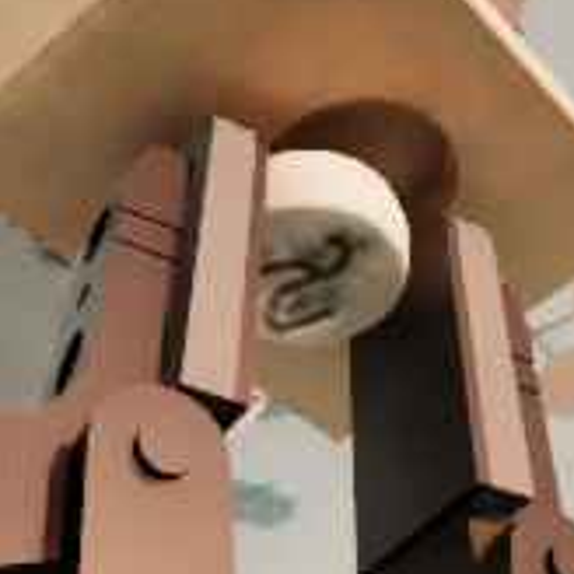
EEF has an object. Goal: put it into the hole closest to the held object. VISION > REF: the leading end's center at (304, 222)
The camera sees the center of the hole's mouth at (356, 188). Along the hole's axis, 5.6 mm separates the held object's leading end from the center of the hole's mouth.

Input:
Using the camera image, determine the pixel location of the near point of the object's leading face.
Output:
(282, 147)
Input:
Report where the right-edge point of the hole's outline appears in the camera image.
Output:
(458, 160)
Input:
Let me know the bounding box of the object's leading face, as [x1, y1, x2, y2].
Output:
[208, 145, 400, 290]
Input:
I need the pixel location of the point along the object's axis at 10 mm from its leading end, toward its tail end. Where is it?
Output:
(307, 279)
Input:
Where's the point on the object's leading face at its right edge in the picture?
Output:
(399, 204)
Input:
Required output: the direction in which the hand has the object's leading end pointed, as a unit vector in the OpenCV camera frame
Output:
[-0.05, -0.60, 0.80]
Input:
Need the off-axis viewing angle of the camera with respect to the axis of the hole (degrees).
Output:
39°
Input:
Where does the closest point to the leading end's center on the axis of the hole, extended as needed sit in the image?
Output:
(364, 215)
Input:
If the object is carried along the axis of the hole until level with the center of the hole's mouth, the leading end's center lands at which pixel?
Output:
(298, 194)
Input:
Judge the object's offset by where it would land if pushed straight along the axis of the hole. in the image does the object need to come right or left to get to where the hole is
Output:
right
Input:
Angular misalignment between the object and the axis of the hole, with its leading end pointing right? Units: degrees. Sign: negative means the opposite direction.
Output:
7
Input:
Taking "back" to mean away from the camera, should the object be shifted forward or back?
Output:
back
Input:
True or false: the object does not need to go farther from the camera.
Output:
False
